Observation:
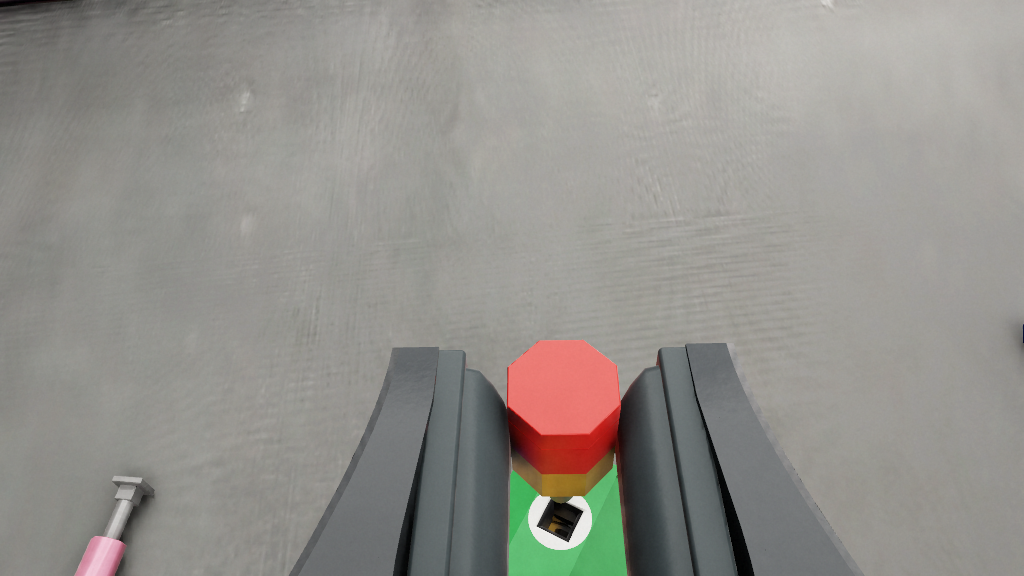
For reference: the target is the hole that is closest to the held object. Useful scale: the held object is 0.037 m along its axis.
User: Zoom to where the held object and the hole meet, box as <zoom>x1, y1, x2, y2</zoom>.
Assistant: <zoom>490, 346, 720, 576</zoom>
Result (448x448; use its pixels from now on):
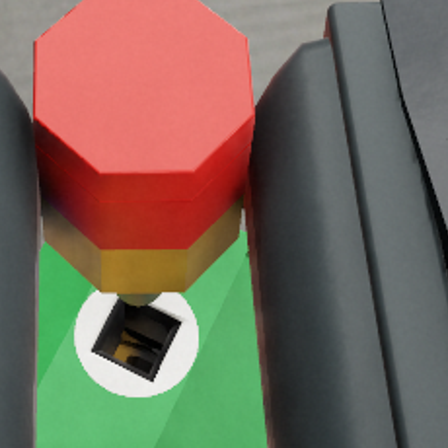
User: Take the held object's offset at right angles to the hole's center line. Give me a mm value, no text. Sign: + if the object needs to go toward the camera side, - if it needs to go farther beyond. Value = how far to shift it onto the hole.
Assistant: -4
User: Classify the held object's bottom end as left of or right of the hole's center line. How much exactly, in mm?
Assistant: 0 mm
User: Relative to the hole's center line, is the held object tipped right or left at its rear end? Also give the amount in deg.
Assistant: Right, 1 deg
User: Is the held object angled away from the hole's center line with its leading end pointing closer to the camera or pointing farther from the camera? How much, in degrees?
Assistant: Closer, 1 deg
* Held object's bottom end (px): (138, 288)
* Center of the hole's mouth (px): (136, 335)
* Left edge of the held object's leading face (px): (113, 288)
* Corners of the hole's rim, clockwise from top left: (122, 294), (179, 321), (151, 377), (94, 348)
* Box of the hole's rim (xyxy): [94, 294, 179, 377]
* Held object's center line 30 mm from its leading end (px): (141, 124)
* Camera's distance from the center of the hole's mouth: 16.1 cm
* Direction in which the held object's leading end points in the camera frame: [0.04, 0.63, 0.77]
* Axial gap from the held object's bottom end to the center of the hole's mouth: 20 mm
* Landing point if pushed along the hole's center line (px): (139, 368)
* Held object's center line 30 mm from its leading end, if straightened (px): (136, 129)
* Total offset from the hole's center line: 4 mm
